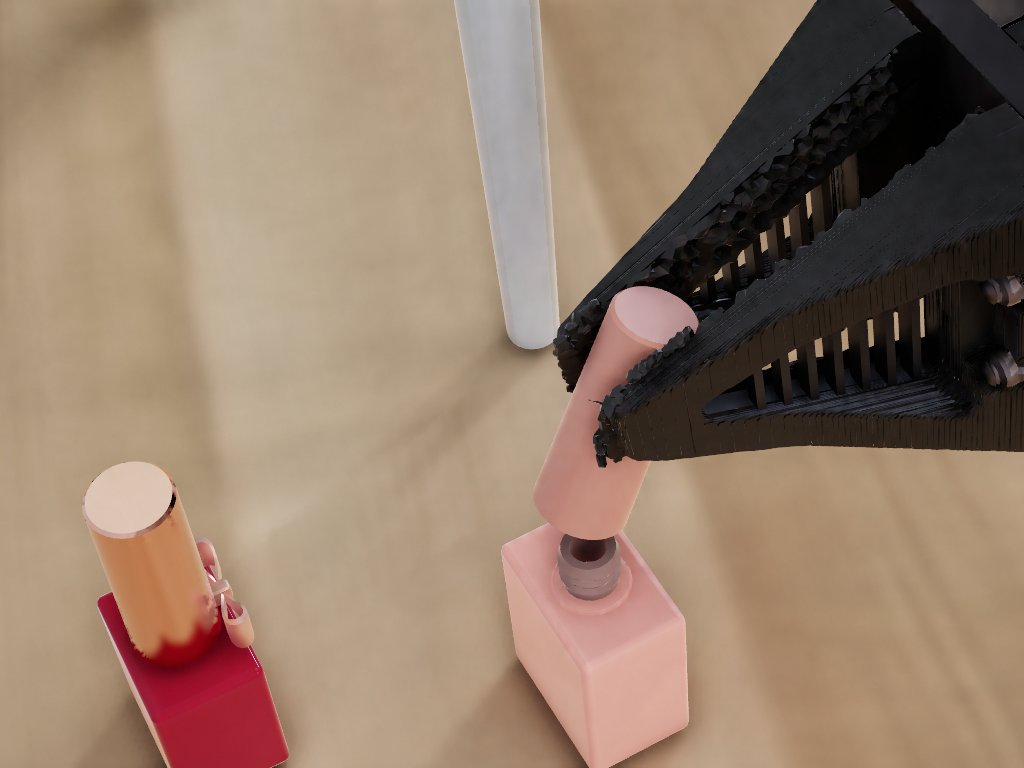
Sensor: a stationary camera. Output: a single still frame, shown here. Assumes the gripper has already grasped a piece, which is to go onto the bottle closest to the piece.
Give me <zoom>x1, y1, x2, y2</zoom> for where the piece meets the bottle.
<zoom>490, 440, 670, 620</zoom>
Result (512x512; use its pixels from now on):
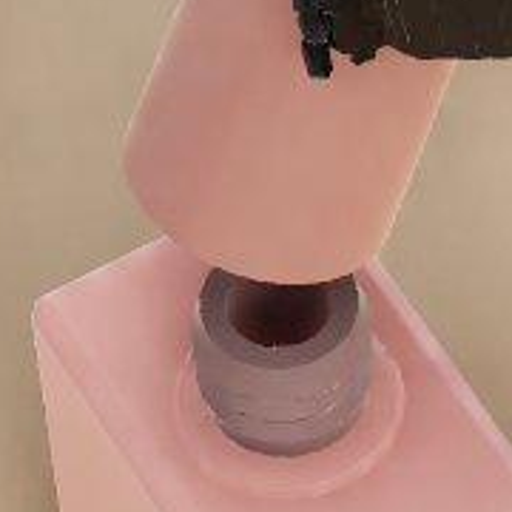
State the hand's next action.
Tilt the piece's top 20.0° to the left and 9.0° toward the viewer, pivoting on its lower end. Shift the piece 0.19 cm toward the viewer. Then guide it straight on.
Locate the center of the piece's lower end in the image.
(258, 180)
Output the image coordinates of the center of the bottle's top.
(279, 302)
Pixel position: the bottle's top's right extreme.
(361, 294)
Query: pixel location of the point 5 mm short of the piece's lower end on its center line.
(281, 123)
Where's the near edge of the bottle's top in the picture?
(285, 371)
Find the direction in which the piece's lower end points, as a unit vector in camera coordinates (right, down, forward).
[-0.26, 0.73, 0.64]
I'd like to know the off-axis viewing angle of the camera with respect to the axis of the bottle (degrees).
34.7°
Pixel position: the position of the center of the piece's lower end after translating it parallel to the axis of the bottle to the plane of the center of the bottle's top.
(267, 278)
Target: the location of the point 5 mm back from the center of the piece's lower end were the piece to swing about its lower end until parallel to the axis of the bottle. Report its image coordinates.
(253, 132)
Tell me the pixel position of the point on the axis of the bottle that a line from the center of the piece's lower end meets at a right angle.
(270, 205)
